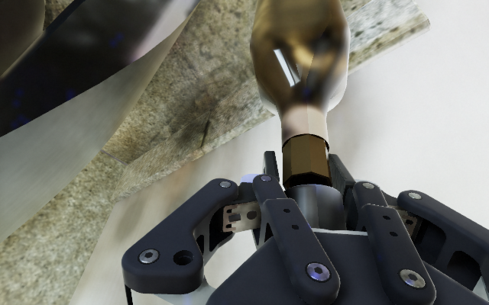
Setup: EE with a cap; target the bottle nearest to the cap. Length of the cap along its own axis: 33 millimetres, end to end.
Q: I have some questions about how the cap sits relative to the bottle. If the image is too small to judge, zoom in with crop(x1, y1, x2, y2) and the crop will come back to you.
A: crop(250, 130, 350, 230)
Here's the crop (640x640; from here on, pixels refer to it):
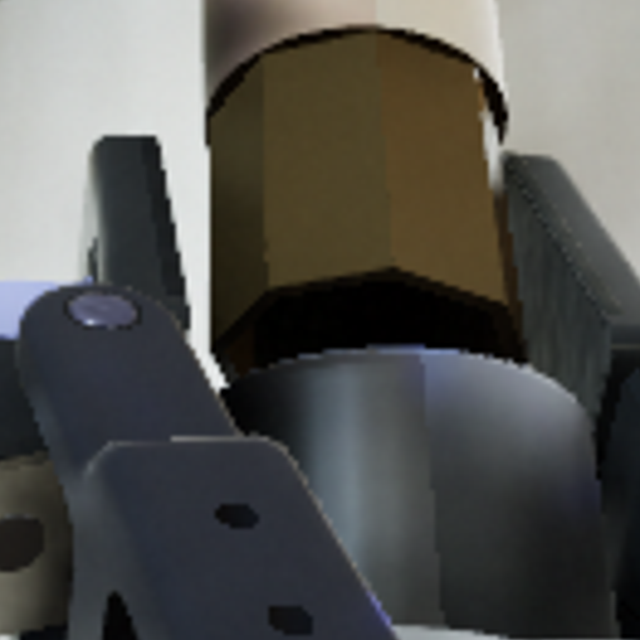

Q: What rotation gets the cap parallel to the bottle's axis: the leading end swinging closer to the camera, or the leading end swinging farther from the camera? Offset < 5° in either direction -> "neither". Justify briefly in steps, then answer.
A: If it were straight, the cap would be seen about 58° from end-on
It's seen about 67° from end-on
Its back end leans 67 - 58 = 9° farther from the camera, so its leading end points closer to the camera
Final answer: farther

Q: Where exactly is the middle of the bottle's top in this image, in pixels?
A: (368, 362)

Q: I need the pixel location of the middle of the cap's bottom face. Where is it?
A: (383, 423)

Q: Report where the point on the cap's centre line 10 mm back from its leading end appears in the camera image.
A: (391, 544)

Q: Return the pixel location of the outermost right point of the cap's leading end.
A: (588, 418)

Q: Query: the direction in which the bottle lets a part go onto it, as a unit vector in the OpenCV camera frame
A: [0.10, -0.76, 0.65]

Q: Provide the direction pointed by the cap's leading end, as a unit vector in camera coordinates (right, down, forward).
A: [0.07, -0.85, 0.53]

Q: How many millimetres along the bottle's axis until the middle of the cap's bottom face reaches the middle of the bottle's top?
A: 5.5 mm

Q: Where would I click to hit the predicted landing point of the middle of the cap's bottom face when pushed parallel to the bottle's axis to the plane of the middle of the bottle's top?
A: (379, 365)
